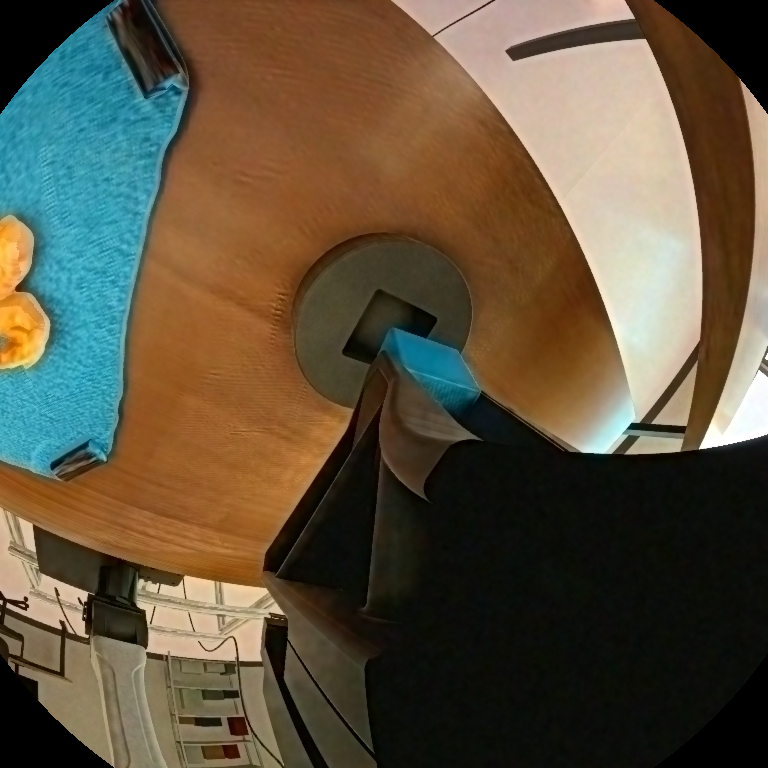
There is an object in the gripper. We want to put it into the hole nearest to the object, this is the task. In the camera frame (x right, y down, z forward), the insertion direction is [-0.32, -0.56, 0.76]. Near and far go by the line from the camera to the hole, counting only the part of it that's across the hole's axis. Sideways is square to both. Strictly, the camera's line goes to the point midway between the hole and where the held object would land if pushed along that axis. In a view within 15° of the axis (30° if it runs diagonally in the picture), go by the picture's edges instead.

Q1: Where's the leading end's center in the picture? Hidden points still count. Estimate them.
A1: (410, 367)
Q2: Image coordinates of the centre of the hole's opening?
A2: (391, 335)
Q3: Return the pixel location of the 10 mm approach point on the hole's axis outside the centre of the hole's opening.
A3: (399, 346)
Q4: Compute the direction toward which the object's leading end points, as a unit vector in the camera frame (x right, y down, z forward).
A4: [-0.10, -0.57, 0.82]
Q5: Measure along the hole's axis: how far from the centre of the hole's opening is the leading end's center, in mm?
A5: 21.7 mm
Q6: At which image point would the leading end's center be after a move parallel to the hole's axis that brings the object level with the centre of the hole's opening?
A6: (392, 342)
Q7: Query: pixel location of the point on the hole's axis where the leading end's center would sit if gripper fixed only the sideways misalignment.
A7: (409, 360)
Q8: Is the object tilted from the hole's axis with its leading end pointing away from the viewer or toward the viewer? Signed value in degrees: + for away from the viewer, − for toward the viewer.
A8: 9
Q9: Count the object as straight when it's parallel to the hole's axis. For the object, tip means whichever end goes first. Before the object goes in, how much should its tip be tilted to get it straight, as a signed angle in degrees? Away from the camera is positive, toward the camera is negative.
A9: -9°
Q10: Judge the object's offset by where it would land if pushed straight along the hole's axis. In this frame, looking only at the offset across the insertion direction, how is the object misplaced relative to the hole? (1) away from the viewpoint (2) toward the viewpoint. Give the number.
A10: 1
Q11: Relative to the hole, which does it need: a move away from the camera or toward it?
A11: toward
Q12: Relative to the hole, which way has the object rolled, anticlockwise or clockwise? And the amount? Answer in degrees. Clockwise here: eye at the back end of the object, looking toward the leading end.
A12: Anticlockwise, 8 degrees
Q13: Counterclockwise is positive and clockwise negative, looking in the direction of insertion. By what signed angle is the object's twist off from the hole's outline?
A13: +8°
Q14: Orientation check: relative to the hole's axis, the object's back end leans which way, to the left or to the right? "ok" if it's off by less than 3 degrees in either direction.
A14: Left
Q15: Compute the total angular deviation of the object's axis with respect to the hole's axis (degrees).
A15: 13 degrees
